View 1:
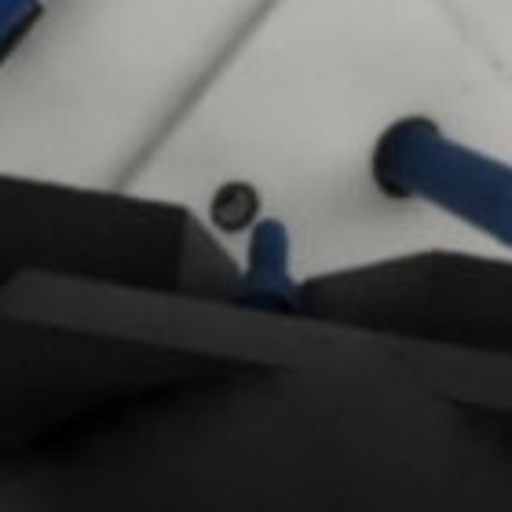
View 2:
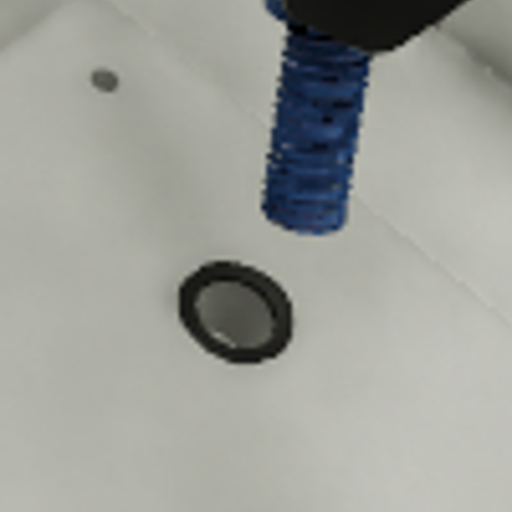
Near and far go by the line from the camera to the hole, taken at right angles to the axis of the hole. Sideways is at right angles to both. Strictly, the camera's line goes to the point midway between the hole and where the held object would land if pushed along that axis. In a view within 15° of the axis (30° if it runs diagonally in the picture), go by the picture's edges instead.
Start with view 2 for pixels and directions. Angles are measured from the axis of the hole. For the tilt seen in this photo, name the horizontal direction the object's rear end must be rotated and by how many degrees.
Right, 22°
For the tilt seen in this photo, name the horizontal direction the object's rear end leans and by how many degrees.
Left, 22°
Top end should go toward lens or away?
toward
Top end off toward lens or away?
away
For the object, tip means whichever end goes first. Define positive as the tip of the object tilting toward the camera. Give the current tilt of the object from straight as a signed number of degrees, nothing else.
19
